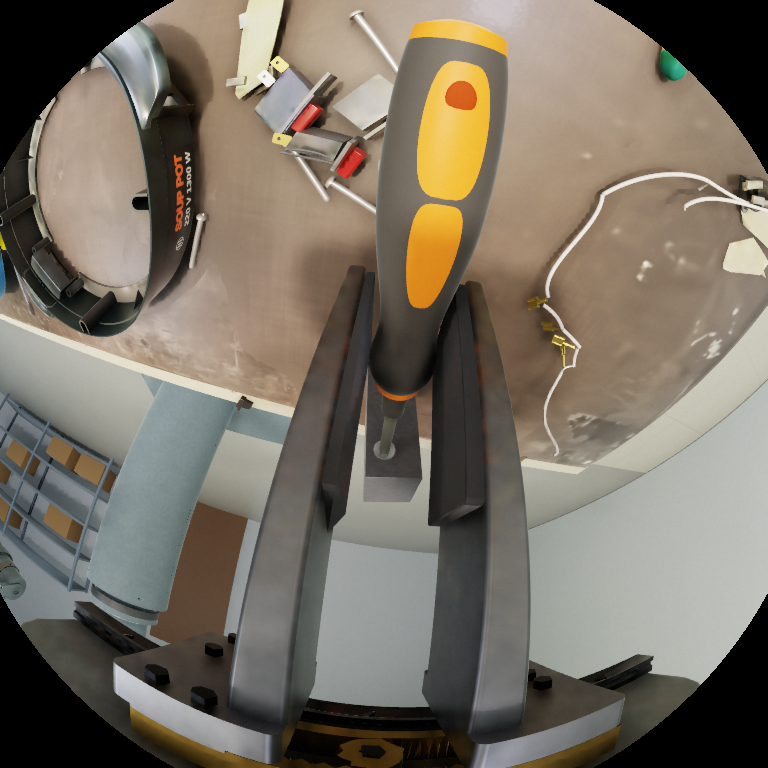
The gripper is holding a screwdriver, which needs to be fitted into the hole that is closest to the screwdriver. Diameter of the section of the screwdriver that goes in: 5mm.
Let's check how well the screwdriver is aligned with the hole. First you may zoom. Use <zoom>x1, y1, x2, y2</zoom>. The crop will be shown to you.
<zoom>340, 410, 440, 510</zoom>
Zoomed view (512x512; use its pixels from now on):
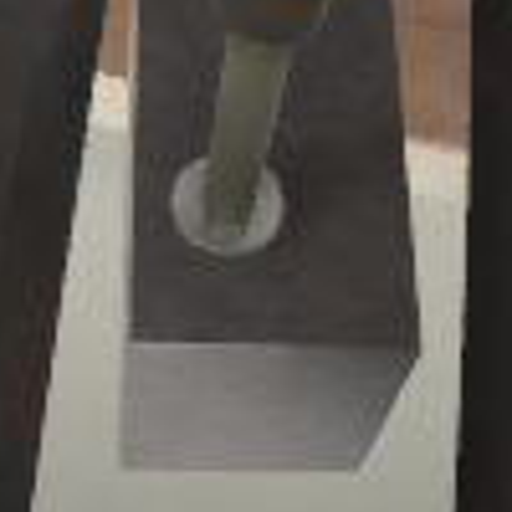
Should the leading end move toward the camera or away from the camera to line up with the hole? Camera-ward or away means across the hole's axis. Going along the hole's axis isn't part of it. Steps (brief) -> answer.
Leading end at (221, 233), hole at (227, 203)
Gap along the axis ≈ 0.2 mm
Pushed straight in, it lands at (221, 234)
Its miss has a component of 31.7 px toward the camera
Scale that way ≈ 8.95 px/mm
Offset = 31.7 / 8.95 = 3.5 mm
Answer: Away
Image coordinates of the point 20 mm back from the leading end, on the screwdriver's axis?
(238, 148)
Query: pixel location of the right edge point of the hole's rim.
(279, 212)
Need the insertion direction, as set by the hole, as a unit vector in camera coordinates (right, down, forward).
[-0.09, 0.64, 0.76]
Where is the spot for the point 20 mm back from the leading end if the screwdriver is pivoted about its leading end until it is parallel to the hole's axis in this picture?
(240, 130)
